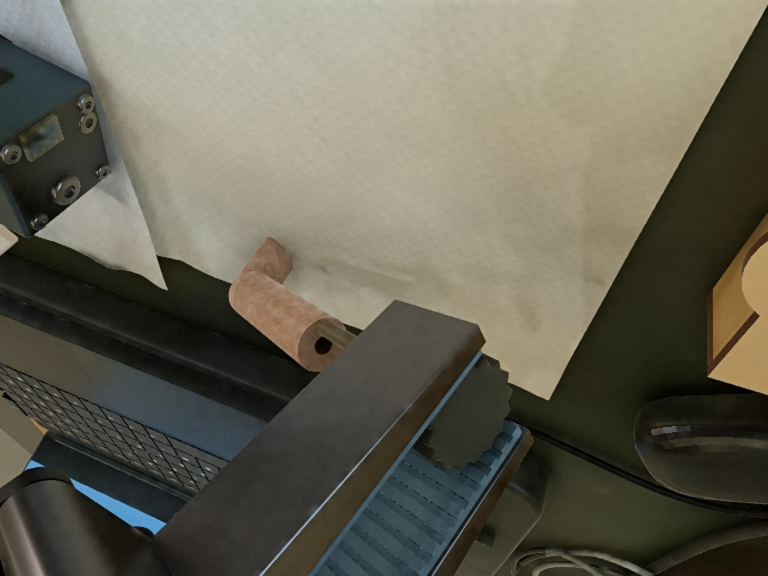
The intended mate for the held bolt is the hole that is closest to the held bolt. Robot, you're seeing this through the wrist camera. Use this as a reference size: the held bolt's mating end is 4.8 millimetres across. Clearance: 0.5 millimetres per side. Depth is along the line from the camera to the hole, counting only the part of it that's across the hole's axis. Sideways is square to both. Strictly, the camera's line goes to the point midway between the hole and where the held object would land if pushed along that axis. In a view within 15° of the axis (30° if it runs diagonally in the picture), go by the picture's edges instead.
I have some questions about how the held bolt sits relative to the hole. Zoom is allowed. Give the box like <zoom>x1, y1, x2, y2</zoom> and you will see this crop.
<zoom>270, 260, 390, 380</zoom>
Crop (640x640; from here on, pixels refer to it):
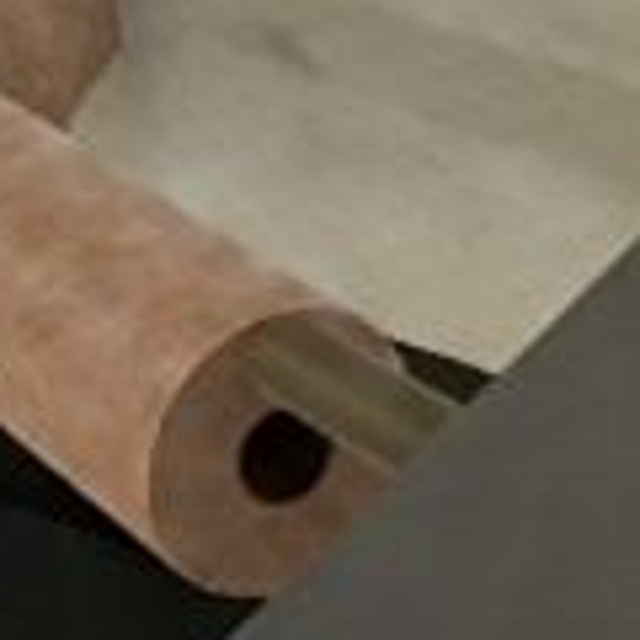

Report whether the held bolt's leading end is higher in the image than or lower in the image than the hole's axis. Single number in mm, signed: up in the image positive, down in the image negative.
4.4

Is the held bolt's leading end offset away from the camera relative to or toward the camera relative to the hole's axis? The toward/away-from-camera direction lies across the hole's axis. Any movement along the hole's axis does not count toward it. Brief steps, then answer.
Leading end at (284, 356), hole at (286, 454)
Gap along the axis ≈ 4.8 mm
Pushed straight in, it lands at (242, 328)
Its miss has a component of 108.3 px toward the camera
Scale that way ≈ 14.4 px/mm
Offset = 108.3 / 14.4 = 7.5 mm
So: Toward
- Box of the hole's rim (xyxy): [240, 405, 330, 503]
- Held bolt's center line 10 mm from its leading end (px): (384, 415)
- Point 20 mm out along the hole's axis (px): (476, 590)
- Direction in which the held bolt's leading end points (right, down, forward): [-0.60, -0.25, 0.76]
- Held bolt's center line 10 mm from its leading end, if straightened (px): (379, 419)
